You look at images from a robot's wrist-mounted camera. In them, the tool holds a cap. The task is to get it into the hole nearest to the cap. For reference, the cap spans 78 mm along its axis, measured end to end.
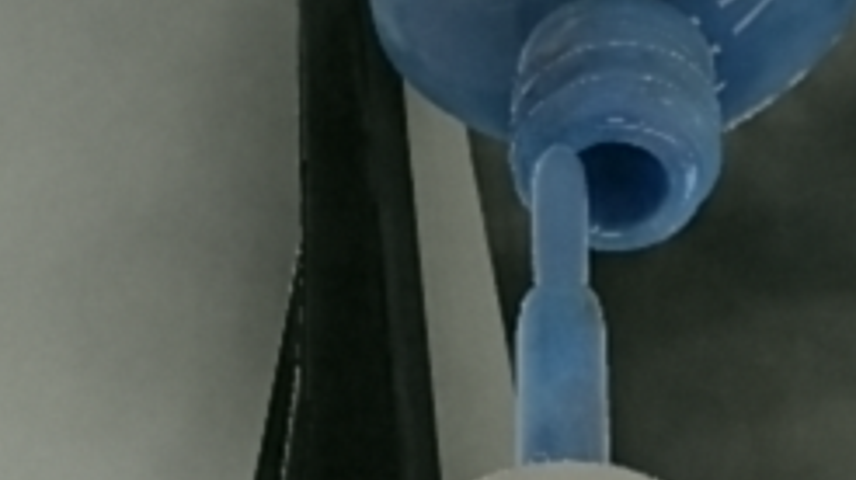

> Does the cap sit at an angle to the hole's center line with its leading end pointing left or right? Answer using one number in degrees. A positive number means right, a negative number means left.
-1
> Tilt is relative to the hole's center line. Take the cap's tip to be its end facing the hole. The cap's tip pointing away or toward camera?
away
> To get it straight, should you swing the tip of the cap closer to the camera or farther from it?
closer
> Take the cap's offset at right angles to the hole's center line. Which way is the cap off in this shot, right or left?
It's off to the left.
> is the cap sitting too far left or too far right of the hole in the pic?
too far left
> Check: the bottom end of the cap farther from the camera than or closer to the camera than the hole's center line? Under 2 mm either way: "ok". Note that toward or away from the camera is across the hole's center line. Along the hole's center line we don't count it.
Closer
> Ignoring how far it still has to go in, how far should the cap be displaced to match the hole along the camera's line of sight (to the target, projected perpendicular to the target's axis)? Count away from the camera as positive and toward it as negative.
+3 mm
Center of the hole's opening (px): (614,185)
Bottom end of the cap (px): (559,153)
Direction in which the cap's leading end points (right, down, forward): [0.00, -0.77, 0.63]
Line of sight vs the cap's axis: 38 degrees
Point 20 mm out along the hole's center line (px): (614,424)
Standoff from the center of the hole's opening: 1 mm
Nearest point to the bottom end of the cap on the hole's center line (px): (614,197)
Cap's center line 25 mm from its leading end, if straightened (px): (553,461)
